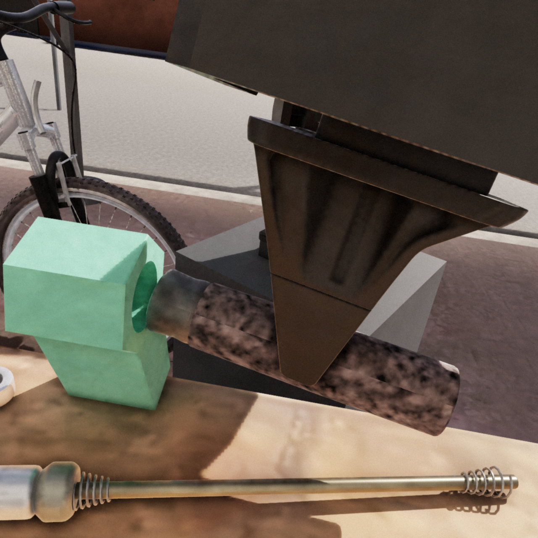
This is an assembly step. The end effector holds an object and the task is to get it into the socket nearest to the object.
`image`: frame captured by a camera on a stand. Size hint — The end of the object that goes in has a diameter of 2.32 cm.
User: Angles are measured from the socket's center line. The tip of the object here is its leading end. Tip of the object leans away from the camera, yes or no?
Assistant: Yes
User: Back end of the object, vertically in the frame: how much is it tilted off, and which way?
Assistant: 10°, down
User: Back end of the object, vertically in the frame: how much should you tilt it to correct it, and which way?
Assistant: 10°, up
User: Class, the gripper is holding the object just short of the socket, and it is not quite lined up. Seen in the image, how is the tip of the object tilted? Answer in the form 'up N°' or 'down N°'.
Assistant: up 10°
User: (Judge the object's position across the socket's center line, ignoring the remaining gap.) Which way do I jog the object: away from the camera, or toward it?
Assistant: toward
